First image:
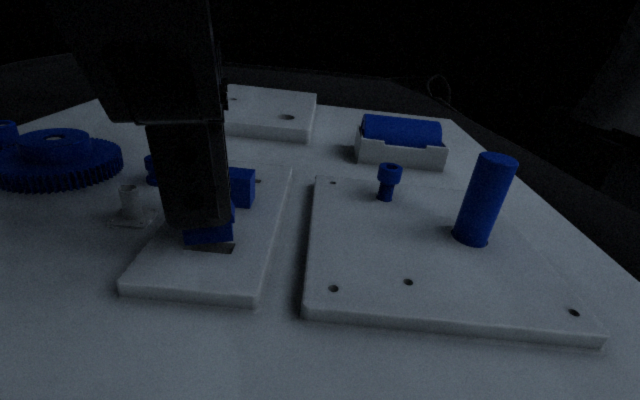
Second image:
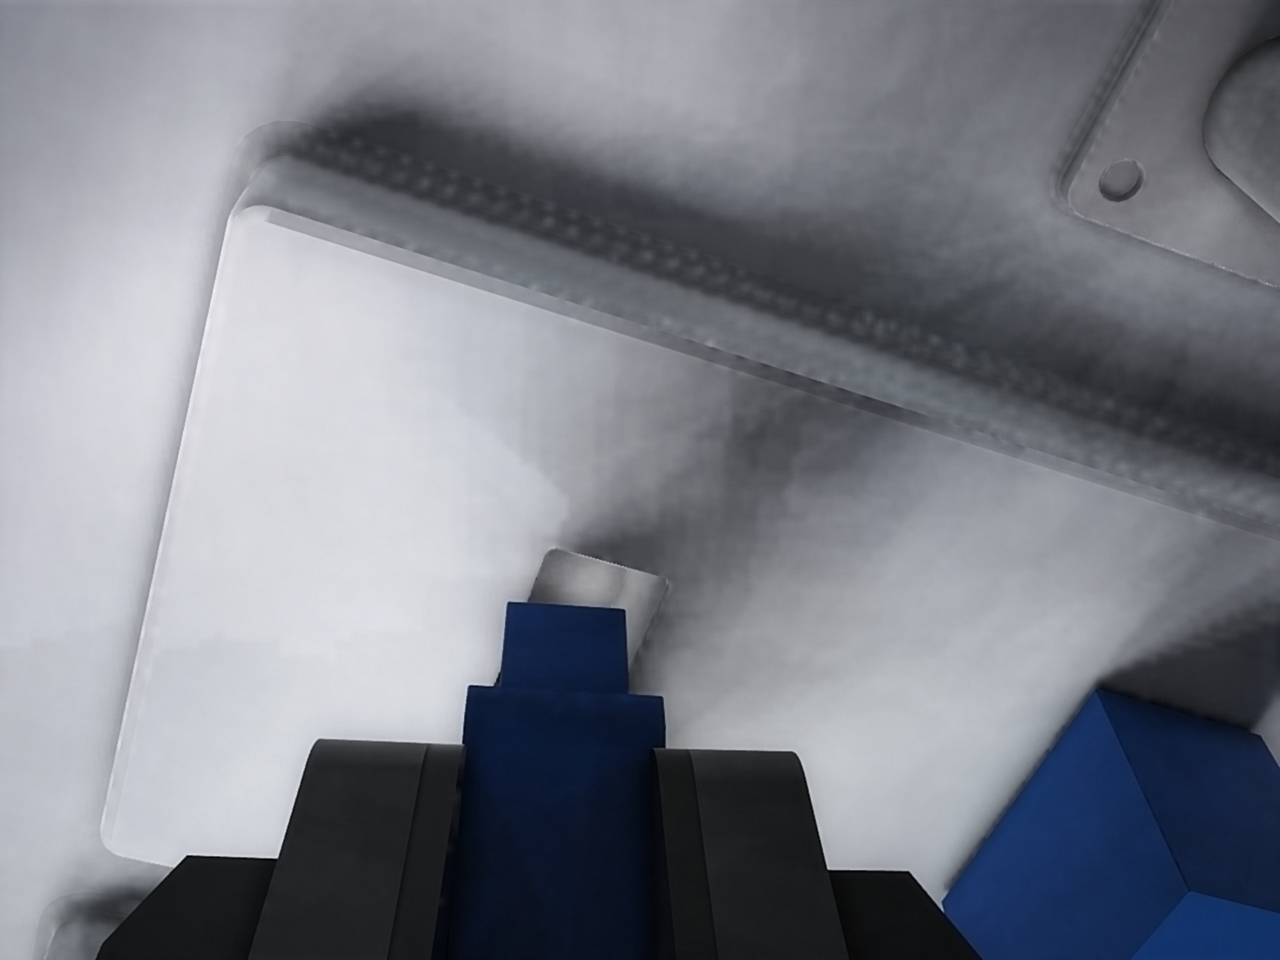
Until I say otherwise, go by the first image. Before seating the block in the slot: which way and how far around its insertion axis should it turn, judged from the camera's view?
clockwise 12.9°
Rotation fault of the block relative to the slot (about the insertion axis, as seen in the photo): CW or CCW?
CCW
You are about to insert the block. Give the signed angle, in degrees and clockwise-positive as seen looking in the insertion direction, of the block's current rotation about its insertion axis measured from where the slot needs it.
-12.9°
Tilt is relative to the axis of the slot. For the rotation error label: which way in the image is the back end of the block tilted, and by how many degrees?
Left, 3.8°
